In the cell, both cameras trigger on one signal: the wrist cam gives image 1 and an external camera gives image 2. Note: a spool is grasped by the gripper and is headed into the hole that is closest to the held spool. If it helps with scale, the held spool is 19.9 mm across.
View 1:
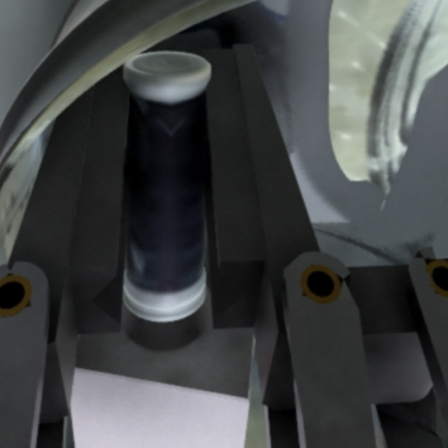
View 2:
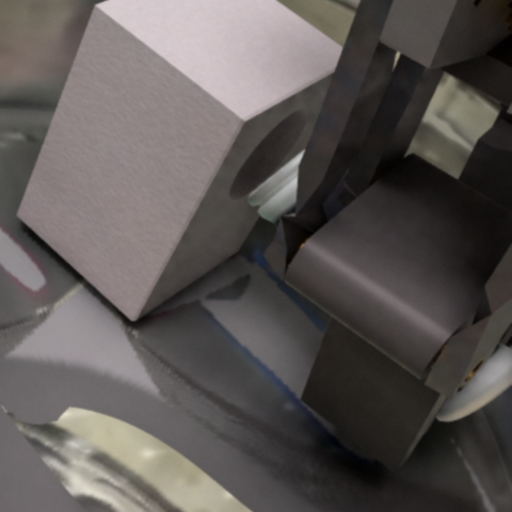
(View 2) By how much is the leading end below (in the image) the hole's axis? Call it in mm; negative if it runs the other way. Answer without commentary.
-0.1
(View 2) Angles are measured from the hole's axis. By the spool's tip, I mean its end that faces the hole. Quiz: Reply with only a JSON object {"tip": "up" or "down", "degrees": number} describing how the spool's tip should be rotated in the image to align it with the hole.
{"tip": "down", "degrees": 11}
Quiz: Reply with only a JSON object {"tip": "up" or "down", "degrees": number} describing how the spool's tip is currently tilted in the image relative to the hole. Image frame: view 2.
{"tip": "up", "degrees": 11}
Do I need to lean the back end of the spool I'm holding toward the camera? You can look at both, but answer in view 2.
Yes.
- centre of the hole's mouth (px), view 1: (164, 304)
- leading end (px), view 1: (164, 293)
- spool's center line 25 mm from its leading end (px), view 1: (165, 199)
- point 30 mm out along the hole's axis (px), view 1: (165, 215)
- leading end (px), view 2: (284, 166)
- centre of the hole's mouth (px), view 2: (268, 155)
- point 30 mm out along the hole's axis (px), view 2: (388, 248)
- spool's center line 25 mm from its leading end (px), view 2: (367, 261)
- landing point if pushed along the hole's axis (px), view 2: (269, 154)
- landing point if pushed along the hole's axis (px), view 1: (164, 304)
